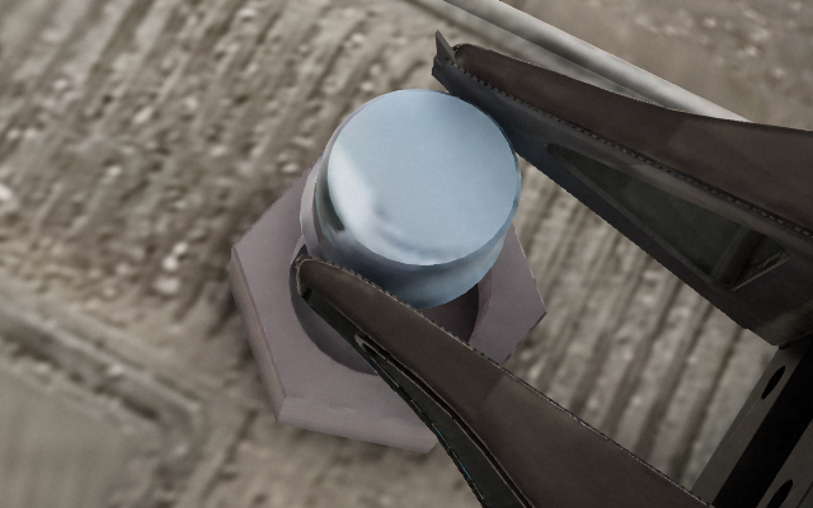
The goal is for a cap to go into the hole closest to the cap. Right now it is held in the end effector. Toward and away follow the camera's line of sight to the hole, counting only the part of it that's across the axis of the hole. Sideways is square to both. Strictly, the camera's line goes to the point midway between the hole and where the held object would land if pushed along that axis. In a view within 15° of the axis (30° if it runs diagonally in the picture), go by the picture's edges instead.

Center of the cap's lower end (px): [404, 214]
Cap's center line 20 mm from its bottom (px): [422, 169]
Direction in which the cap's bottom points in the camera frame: [-0.13, 0.31, 0.94]
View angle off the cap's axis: 21 degrees
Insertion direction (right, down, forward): [-0.14, 0.29, 0.95]
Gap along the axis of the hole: 19.4 mm
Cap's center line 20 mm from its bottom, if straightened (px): [422, 172]
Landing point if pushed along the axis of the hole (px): [389, 248]
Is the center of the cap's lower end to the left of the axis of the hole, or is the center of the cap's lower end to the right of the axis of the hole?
Left
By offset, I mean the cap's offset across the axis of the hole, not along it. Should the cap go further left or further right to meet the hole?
right
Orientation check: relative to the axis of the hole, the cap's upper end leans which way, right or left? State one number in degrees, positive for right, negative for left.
-1
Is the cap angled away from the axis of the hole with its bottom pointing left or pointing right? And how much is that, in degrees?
Right, 1 degree
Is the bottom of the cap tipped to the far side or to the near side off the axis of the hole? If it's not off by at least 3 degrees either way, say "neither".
neither
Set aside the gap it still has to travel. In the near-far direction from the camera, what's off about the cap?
It's too far from the camera.
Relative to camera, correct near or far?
Near
